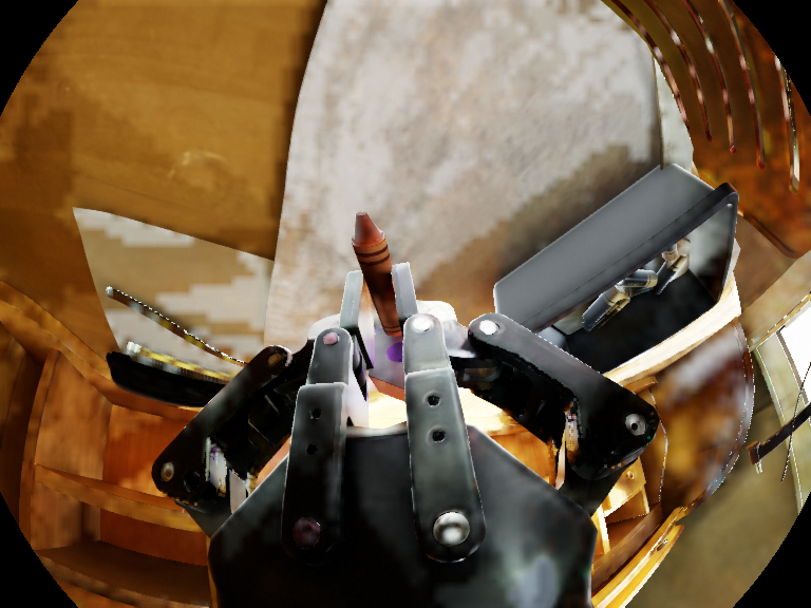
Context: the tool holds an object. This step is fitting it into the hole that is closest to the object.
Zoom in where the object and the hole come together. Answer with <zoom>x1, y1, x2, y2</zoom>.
<zoom>360, 260, 470, 370</zoom>
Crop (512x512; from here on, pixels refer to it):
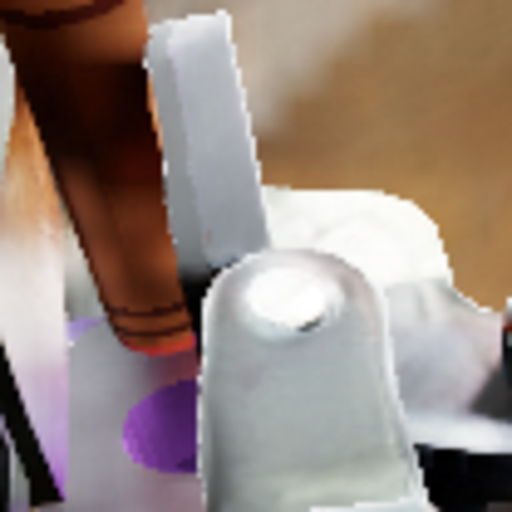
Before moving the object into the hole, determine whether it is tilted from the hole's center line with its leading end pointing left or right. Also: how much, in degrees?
0°
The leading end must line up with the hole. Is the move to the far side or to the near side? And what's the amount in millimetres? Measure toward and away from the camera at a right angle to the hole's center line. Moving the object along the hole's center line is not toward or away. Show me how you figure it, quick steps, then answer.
Leading end at x=166, y=329, hole at x=196, y=424
Gap along the axis ≈ 1.8 mm
Pushed straight in, it lands at x=169, y=337
Its miss has a component of 91.2 px to the far side
Scale that way ≈ 7.39 px/mm
Offset = 91.2 / 7.39 = 12.3 mm
=> near side, 12.3 mm
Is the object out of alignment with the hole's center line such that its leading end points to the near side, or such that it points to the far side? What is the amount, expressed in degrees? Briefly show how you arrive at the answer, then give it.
Leading end at x=166, y=329
50 mm back along its center line: x=90, y=77
If it were straight, that would be at x=79, y=52
The difference has a component of 26.0 px to the near side
At about 8.14 px/mm, that's 26.0 / 8.14 = 3.2 mm
Its rear end leans asin(3.2 / 50) = 4° that way, so its leading end points to the far side
=> far side, 4°
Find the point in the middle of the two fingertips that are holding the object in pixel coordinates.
x=105, y=127
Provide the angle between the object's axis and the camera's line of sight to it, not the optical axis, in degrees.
28°
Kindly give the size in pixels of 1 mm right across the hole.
8.7
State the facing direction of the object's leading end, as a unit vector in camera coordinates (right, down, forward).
[0.11, 0.53, 0.84]
